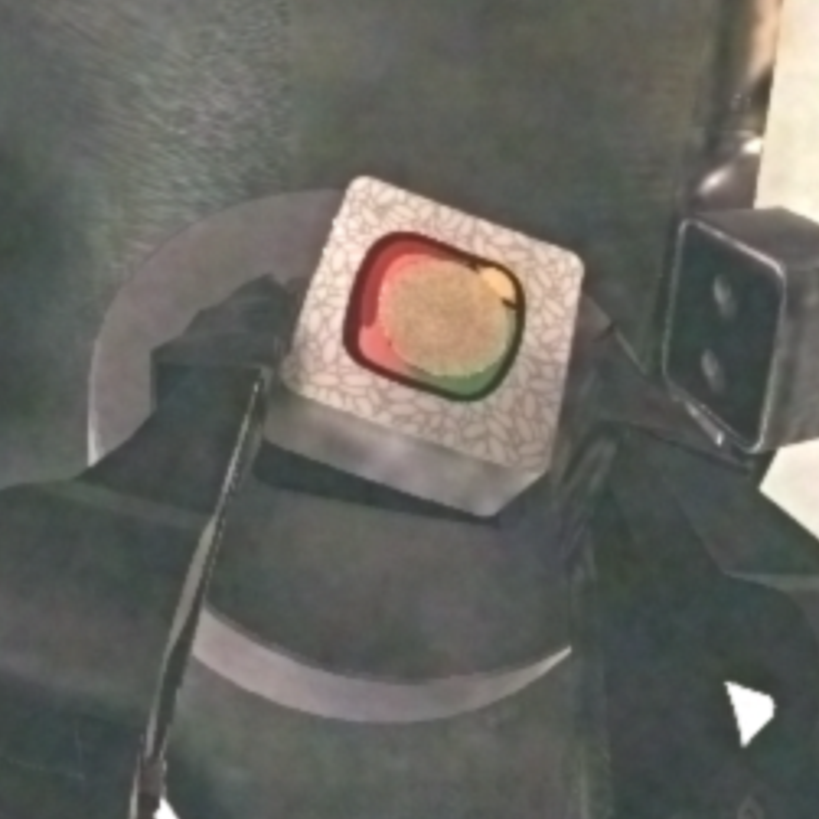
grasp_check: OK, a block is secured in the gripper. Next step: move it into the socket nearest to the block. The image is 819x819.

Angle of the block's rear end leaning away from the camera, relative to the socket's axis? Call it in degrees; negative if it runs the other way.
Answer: -11
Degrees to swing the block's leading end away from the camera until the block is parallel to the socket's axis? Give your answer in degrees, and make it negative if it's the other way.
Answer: -11
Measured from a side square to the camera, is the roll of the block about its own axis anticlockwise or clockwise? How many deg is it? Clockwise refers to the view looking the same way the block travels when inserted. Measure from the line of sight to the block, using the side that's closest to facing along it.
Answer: Anticlockwise, 13 degrees
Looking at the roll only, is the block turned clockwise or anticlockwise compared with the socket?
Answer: Clockwise
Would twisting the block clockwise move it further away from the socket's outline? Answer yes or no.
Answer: Yes
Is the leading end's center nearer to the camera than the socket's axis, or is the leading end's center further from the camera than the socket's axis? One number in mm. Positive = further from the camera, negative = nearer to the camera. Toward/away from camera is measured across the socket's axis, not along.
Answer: 0.3
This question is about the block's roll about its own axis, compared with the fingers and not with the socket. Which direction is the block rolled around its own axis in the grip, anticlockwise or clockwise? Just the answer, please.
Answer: Clockwise
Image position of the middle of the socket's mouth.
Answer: (396, 397)
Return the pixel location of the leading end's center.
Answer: (407, 377)
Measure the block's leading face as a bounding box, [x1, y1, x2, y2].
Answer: [252, 243, 540, 521]
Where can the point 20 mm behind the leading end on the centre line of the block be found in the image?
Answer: (442, 321)
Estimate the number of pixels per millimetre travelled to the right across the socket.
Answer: 6.3
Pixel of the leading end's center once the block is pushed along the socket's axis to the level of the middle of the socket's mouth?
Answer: (398, 397)
